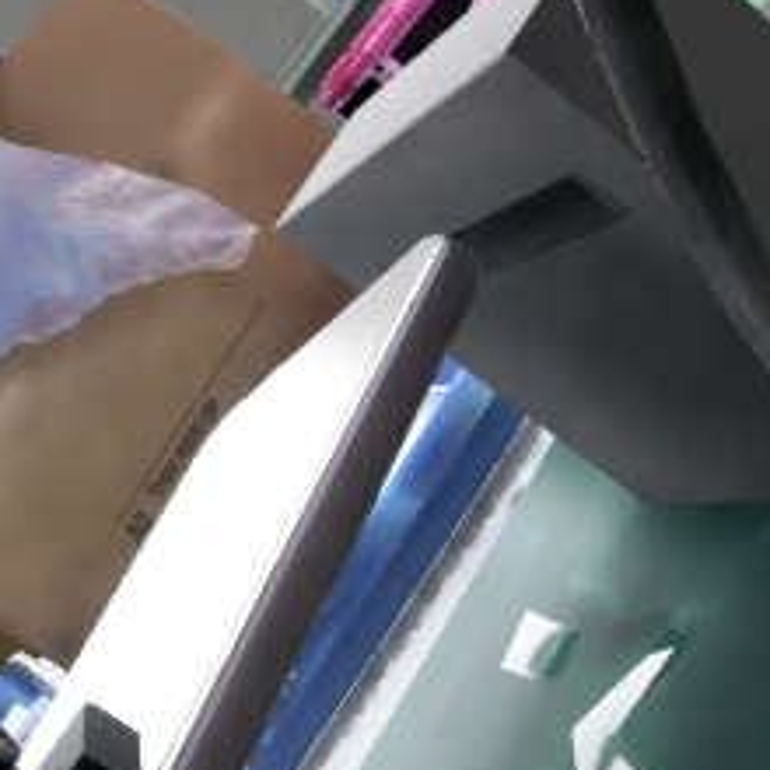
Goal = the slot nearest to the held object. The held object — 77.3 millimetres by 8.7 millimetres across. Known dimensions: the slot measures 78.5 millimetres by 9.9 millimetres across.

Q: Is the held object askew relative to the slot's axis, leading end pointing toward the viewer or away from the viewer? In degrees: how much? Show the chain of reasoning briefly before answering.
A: If it were straight, the held object would be seen about 74° from end-on
It's seen about 50° from end-on
Its tail end leans 74 - 50 = 24° toward the viewer, so its leading end points away from the viewer
Answer: away, 24°
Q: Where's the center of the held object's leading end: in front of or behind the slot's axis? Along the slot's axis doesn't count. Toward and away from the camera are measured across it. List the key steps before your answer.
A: Leading end at [340, 346], slot at [486, 246]
Gap along the axis ≈ 29.3 mm
Pushed straight in, it lands at [432, 204]
Its miss has a component of 6.4 px toward the viewer
Scale that way ≈ 2.29 px/mm
Offset = 6.4 / 2.29 = 2.8 mm
Answer: in front
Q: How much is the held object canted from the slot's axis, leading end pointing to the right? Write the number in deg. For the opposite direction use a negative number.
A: -4
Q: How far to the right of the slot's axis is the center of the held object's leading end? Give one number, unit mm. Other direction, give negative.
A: -11.4
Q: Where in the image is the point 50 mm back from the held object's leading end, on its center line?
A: [206, 589]
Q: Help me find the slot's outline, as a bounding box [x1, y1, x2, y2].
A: [385, 175, 622, 298]
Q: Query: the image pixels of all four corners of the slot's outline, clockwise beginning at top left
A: [385, 269], [570, 175], [622, 217], [424, 298]
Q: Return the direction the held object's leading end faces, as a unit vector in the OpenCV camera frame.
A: [0.35, -0.71, 0.61]
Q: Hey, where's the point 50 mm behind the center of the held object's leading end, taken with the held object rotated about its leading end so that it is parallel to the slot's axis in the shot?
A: [170, 611]
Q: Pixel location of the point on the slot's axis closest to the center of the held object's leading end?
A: [397, 388]
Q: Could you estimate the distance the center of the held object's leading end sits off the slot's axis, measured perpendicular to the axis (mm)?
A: 11.8 mm
